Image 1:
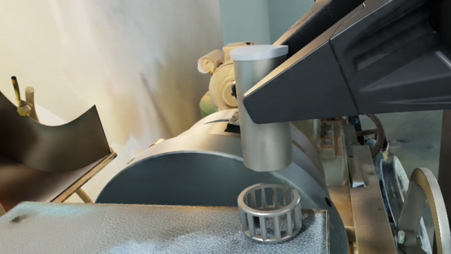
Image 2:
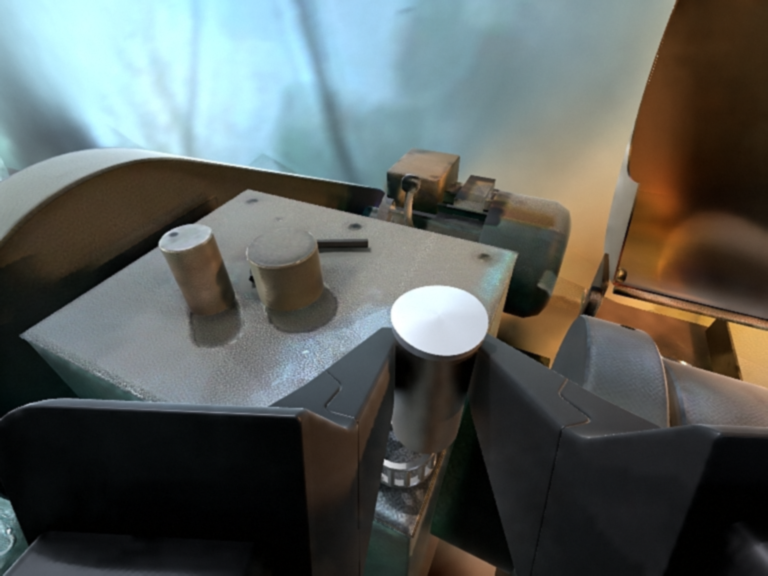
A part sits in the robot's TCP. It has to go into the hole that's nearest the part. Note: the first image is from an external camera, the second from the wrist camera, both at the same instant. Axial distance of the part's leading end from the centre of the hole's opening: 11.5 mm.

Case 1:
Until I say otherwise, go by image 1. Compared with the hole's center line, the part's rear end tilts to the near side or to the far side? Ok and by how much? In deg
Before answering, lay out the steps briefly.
If it were straight, the part would be seen about 65° from end-on
It's seen about 66° from end-on
Its rear end leans 66 - 65 = 1° to the far side, so its leading end points to the near side
Answer: far side, 1°
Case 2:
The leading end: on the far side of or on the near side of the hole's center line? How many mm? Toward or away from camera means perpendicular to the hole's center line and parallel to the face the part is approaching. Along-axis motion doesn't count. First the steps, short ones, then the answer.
Image 1: leading end at (268, 162), hole at (268, 196)
Image 2: leading end at (424, 422), hole at (400, 432)
Let g be the gap along the axis, d the offset away from image 1's camera, and s the offset to the right in image 1
s ≈ 1.3 mm
In image 1 it looks 13.7 mm out along the axis: 0.86 g + 0.51 d = 13.7
In image 2 it looks 7.2 mm across the axis (right is positive): 0.98 d - 0.22 s = 7.2
Solving: g = 11.4 mm, d = 7.6 mm
Answer: far side, 7.6 mm
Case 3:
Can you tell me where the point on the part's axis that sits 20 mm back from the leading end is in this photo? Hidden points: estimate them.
(264, 114)
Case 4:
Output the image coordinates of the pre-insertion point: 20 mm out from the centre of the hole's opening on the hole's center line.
(263, 150)
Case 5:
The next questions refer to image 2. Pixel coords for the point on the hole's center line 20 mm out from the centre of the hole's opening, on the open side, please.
(401, 397)
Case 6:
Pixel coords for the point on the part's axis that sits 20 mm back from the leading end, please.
(430, 383)
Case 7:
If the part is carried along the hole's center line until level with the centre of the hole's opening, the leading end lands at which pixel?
(423, 441)
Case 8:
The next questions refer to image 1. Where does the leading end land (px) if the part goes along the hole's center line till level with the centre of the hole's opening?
(270, 187)
